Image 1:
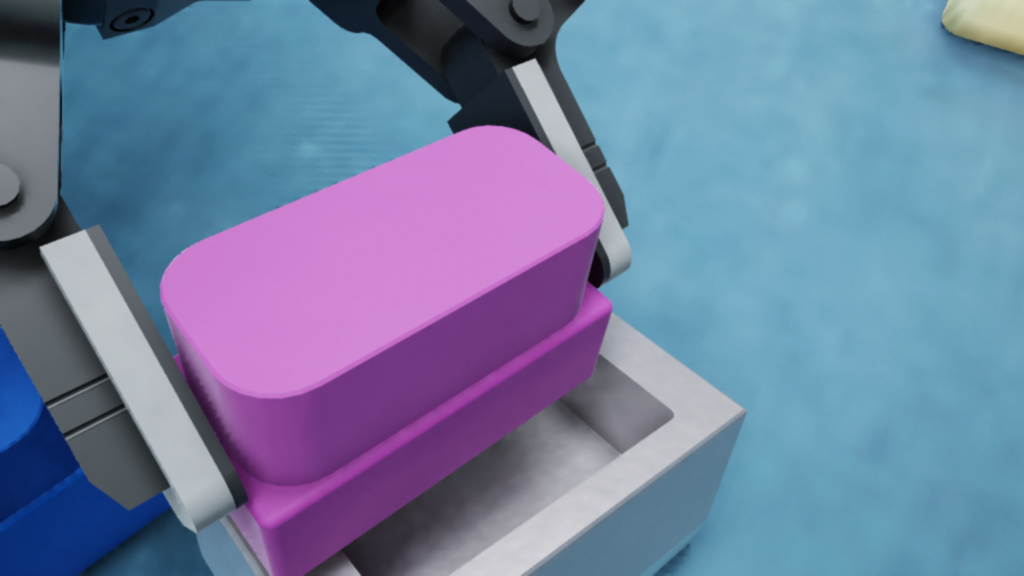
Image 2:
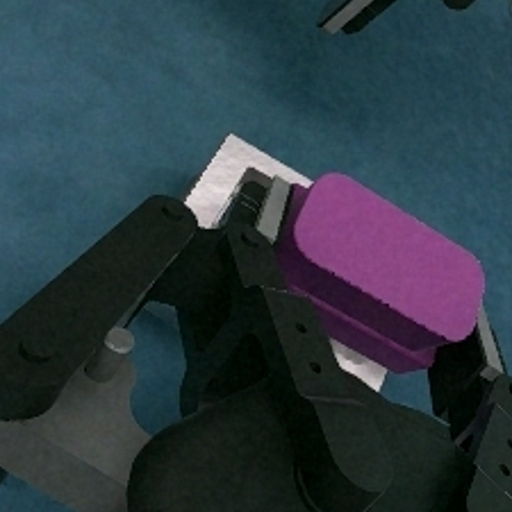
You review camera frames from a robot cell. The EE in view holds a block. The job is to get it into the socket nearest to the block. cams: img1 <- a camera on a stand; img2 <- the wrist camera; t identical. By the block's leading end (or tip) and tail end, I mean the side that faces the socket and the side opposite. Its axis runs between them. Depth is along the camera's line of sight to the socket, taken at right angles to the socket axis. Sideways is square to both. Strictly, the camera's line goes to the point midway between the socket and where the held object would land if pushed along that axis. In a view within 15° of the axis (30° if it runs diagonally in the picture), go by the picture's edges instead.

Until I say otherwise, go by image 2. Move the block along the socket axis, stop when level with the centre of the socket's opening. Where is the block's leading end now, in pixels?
(327, 291)
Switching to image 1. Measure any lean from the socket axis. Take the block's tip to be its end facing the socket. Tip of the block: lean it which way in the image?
Right
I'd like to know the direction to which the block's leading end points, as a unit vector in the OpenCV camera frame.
[-0.11, 0.67, 0.73]
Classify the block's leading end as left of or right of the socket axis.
left
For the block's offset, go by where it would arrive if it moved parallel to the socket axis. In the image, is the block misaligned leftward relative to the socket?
Yes
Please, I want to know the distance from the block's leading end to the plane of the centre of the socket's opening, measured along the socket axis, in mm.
10.1 mm
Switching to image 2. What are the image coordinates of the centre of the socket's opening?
(306, 249)
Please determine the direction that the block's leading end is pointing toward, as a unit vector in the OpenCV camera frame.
[-0.45, 0.41, 0.80]
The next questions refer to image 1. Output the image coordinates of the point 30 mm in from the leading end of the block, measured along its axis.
(401, 281)
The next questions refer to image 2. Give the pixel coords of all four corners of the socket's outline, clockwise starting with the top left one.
(248, 164), (403, 254), (366, 337), (199, 244)
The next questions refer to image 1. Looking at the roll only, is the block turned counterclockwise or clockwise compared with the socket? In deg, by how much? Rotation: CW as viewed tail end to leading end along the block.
counterclockwise, 1°
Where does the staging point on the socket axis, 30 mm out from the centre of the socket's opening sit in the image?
(502, 312)
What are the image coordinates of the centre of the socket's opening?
(491, 441)
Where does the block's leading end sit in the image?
(400, 403)
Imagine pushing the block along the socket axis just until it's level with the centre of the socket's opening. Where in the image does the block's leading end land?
(401, 443)
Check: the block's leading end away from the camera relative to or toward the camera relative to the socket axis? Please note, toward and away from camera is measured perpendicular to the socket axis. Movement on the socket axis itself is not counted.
toward
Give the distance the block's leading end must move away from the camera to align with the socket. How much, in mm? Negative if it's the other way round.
0.8
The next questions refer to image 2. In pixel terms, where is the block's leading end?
(336, 287)
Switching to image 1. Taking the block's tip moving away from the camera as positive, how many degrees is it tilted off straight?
9°
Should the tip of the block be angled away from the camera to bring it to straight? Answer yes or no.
no
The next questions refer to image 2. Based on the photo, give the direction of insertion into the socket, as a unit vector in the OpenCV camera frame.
[-0.33, 0.34, 0.88]
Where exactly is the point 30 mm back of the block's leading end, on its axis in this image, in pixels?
(380, 263)
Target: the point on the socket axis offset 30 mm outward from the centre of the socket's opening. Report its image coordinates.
(332, 230)
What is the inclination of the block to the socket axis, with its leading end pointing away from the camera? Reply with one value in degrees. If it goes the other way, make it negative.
-9
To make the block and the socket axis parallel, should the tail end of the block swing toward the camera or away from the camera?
toward
